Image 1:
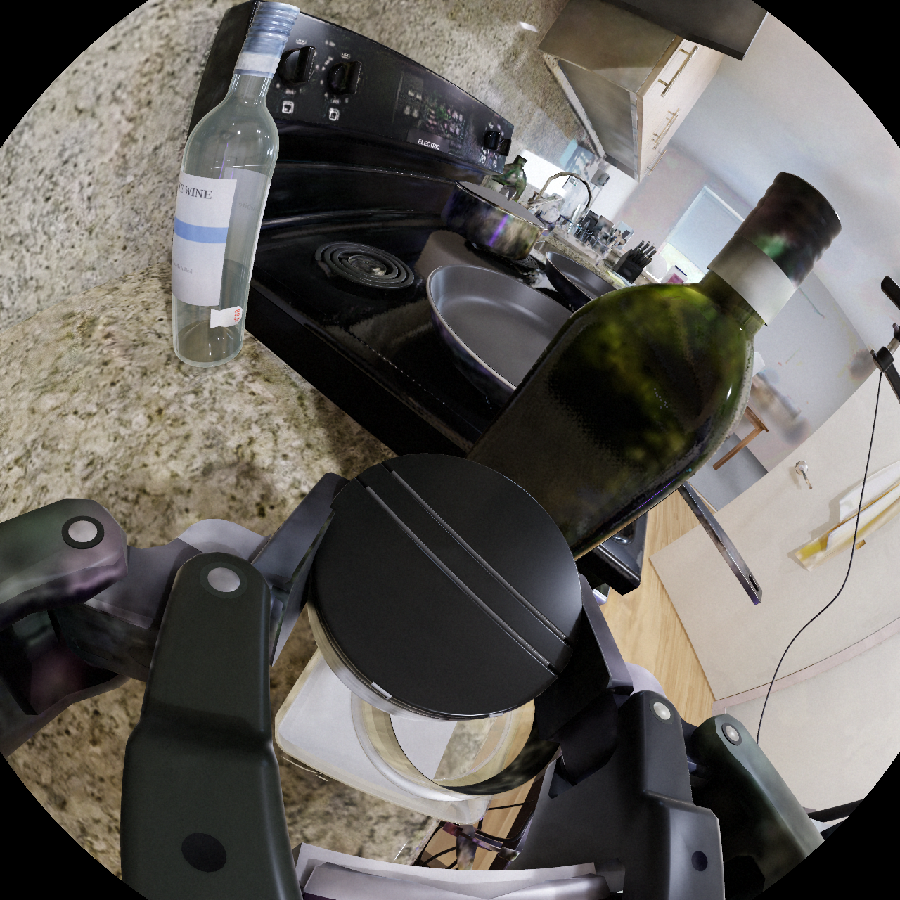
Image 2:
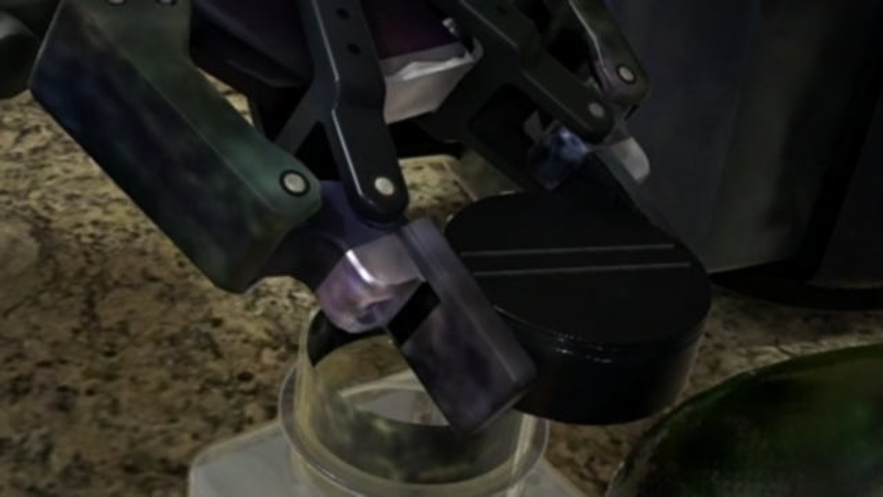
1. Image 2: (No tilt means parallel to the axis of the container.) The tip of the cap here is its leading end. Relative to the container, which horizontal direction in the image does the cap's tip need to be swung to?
Right
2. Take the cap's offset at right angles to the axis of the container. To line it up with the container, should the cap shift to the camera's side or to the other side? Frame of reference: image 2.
the camera's side
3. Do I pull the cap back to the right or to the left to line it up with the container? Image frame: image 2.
left
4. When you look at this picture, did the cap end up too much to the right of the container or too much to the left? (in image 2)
right
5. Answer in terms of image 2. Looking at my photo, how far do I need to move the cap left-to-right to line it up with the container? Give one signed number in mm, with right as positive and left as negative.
-26.7 mm
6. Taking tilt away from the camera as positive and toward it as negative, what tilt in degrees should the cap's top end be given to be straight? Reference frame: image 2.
-2°
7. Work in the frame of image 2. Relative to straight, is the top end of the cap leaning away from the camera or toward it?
It leans 2 degrees away from the camera.
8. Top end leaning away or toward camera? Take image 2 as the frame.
away
